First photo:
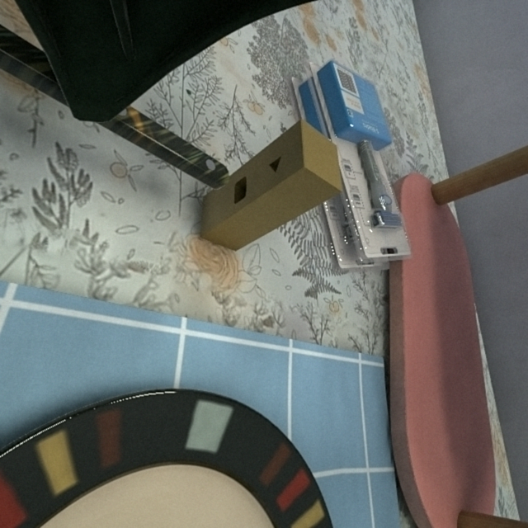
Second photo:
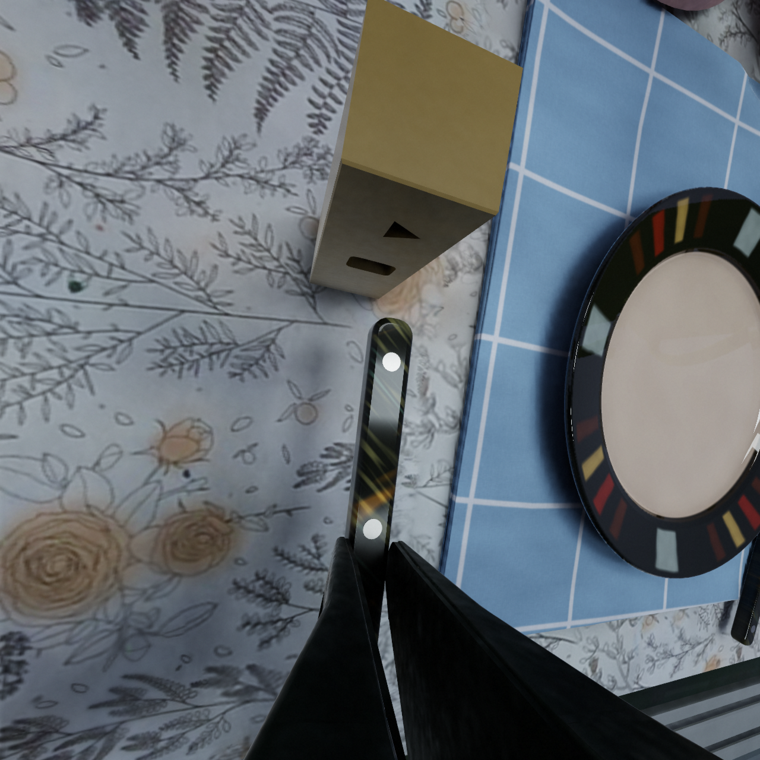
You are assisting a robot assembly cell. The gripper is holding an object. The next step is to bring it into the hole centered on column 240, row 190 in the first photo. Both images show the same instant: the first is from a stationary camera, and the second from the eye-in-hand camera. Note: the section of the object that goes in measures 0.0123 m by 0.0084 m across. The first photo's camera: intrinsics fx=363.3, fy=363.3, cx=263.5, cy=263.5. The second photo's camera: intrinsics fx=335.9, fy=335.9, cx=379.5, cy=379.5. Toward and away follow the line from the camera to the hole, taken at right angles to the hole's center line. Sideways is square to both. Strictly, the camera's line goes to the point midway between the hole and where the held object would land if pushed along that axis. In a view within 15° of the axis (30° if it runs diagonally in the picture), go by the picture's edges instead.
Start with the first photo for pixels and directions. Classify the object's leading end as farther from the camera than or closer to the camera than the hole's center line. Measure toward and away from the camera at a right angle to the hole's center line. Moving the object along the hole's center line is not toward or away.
closer

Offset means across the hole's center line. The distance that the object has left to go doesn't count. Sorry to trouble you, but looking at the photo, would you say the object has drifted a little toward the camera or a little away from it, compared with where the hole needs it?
toward

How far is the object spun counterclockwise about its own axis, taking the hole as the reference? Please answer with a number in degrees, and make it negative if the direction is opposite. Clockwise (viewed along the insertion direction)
-1

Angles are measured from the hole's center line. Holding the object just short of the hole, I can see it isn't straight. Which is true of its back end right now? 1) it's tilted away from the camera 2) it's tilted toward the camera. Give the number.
2

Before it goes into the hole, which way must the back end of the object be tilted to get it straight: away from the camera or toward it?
The back end must be tilted 5° away from the camera.

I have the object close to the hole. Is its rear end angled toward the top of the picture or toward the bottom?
Top

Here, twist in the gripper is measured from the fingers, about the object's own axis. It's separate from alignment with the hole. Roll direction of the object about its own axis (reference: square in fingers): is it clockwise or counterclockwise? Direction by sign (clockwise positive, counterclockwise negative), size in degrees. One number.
6

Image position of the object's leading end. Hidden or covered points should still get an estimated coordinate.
(224, 180)

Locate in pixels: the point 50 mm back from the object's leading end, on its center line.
(135, 127)

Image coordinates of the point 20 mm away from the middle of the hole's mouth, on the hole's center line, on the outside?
(210, 174)

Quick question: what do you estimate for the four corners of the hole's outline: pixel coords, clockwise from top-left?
(234, 183), (246, 174), (246, 196), (234, 205)

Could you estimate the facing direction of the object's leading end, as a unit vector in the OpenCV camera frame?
[0.67, 0.29, 0.68]

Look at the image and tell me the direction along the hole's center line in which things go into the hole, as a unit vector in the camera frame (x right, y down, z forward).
[0.74, 0.28, 0.61]

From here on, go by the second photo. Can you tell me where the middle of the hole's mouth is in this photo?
(370, 266)

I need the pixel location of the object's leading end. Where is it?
(391, 320)

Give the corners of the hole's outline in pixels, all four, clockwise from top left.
(351, 255), (397, 267), (387, 276), (344, 265)

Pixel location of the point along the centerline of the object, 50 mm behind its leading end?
(372, 491)

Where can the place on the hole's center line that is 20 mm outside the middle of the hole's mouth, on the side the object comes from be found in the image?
(360, 328)

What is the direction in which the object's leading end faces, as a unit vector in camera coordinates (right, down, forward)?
[0.11, -0.99, 0.09]

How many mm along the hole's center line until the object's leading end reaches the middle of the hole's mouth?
16.8 mm

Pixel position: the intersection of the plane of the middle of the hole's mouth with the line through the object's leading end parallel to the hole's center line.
(401, 264)

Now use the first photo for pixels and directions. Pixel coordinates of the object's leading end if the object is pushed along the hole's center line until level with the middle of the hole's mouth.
(250, 193)

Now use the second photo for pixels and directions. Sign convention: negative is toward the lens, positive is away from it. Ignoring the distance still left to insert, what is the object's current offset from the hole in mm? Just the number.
-6.8

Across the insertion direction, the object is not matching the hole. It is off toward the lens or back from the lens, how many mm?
Toward the lens, 6.8 mm.

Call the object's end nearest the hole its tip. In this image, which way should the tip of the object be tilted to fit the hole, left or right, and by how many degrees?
Right, 3 degrees
